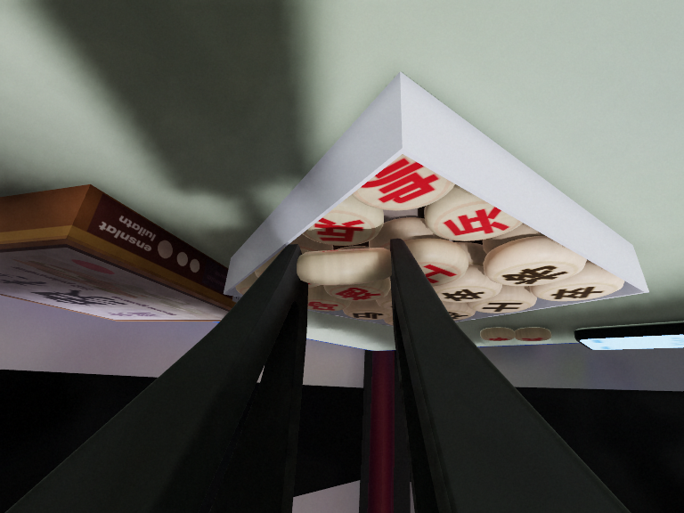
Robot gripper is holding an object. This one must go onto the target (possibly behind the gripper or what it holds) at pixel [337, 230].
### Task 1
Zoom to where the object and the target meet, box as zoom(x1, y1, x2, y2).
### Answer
zoom(270, 150, 440, 320)
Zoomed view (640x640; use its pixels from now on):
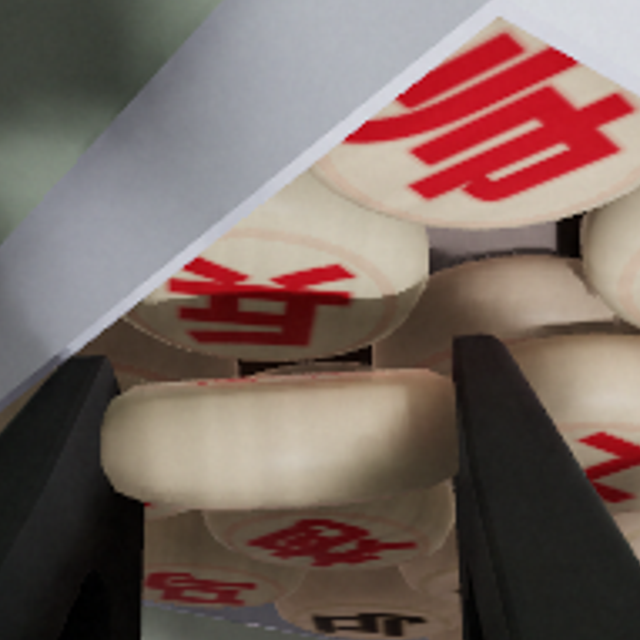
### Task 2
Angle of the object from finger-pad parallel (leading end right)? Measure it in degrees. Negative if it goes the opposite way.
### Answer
0
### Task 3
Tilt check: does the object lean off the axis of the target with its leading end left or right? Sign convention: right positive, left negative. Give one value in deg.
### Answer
-7
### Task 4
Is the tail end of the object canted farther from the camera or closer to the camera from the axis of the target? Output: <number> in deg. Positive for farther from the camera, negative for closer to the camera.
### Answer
25
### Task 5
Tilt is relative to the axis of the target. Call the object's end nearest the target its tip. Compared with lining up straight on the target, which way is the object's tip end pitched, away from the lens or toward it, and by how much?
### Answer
Toward the lens, 25°
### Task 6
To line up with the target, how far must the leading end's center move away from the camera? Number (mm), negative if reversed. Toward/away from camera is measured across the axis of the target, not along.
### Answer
5
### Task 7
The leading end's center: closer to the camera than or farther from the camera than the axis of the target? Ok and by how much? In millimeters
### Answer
Closer, 5 mm
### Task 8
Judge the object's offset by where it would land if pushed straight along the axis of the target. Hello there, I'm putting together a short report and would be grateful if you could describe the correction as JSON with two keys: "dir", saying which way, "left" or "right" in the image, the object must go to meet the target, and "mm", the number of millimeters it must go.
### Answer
{"dir": "left", "mm": 2}
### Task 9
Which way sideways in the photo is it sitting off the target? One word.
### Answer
right
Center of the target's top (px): (256, 305)
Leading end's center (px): (281, 377)
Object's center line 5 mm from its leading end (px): (285, 446)
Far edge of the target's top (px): (253, 371)
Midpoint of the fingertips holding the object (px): (286, 401)
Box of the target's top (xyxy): [97, 220, 415, 371]
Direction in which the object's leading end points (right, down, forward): [-0.06, -1.00, -0.04]
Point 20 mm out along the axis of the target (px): (239, 553)
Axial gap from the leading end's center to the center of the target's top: 8 mm
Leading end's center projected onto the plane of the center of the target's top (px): (287, 278)
